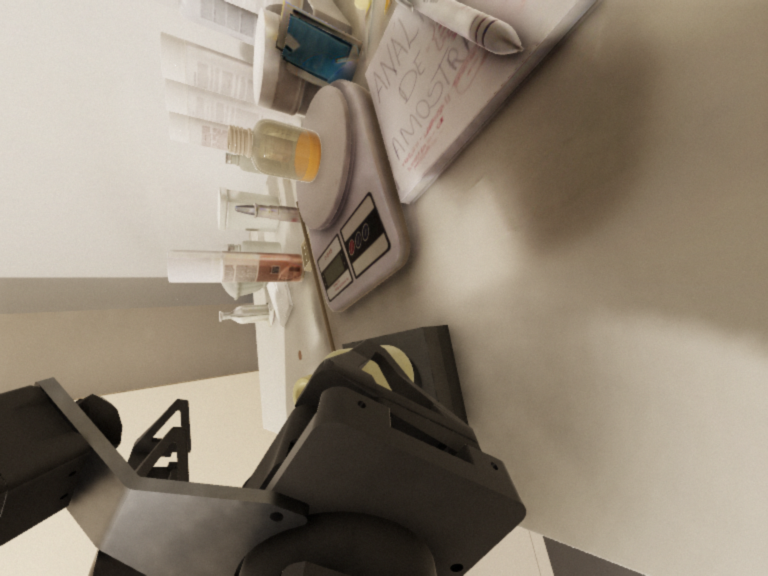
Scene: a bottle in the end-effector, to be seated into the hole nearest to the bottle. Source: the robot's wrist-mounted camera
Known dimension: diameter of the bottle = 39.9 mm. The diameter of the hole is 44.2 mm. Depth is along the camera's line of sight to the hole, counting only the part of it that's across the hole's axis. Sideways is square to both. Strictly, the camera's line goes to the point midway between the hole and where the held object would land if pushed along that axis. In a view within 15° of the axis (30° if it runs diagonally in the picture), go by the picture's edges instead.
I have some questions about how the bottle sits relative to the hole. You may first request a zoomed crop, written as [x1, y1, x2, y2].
[340, 310, 500, 470]
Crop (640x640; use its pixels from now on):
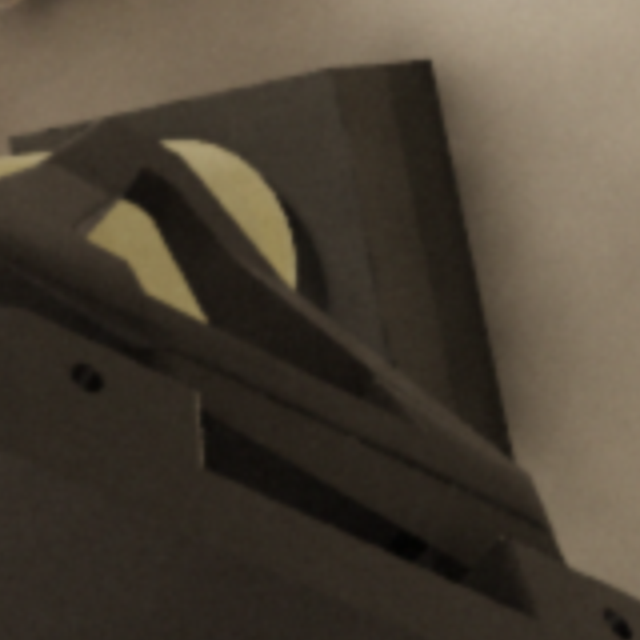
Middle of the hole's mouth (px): [215, 294]
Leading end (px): [197, 259]
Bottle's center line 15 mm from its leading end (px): [145, 272]
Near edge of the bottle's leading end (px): [293, 228]
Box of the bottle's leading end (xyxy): [106, 141, 299, 381]
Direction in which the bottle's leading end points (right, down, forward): [0.57, 0.10, 0.82]
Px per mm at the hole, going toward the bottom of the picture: 6.1
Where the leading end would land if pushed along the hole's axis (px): [214, 254]
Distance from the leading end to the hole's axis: 6.8 mm
